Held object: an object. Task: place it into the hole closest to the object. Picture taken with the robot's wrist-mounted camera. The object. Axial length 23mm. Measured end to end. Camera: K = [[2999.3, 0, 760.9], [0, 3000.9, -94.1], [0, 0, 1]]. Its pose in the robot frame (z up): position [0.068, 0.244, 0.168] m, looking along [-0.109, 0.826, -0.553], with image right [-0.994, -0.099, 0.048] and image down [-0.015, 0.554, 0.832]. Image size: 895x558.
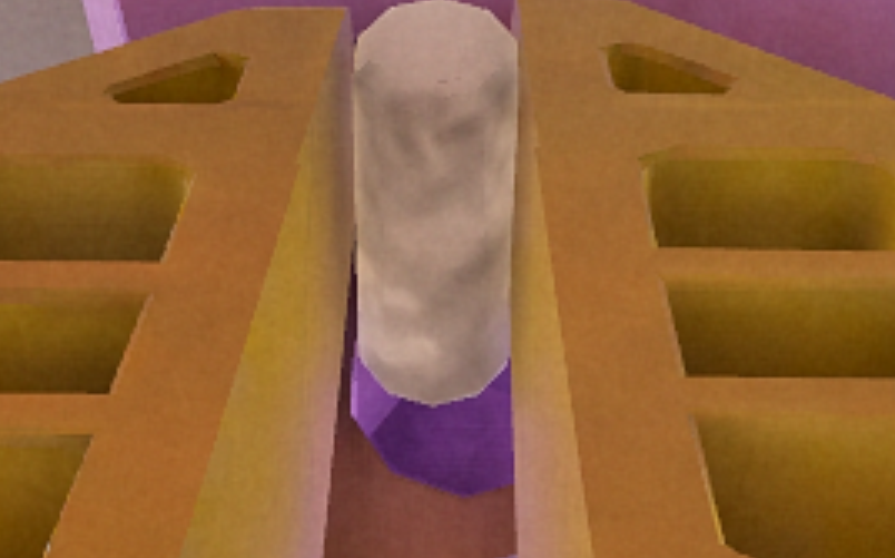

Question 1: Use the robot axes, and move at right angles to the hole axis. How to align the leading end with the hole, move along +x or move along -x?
-x
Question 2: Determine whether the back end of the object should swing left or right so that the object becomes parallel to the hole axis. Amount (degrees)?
1° right
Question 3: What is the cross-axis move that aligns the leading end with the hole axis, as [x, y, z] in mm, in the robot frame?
[-1.7, 0.0, 0.4]
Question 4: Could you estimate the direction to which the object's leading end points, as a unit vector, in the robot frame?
[-0.01, 0.98, 0.22]
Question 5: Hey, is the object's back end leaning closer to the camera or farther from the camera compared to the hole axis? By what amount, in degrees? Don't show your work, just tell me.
13° farther
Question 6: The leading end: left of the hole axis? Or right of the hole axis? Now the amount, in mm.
1.7 mm left
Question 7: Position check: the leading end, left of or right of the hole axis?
Left
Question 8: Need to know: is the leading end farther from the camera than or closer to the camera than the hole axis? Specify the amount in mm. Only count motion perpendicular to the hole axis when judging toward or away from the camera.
0.4 mm farther
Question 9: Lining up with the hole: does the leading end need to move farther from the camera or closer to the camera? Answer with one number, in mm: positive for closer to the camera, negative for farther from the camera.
0.4
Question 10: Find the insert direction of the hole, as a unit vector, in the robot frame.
[0.00, 1.00, 0.00]
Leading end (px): (435,355)
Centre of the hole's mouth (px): (468,381)
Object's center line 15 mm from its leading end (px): (436,160)
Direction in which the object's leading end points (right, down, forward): [-0.08, 0.72, 0.69]
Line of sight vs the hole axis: 25°
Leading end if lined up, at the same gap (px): (469,362)
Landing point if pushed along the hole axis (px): (435,373)
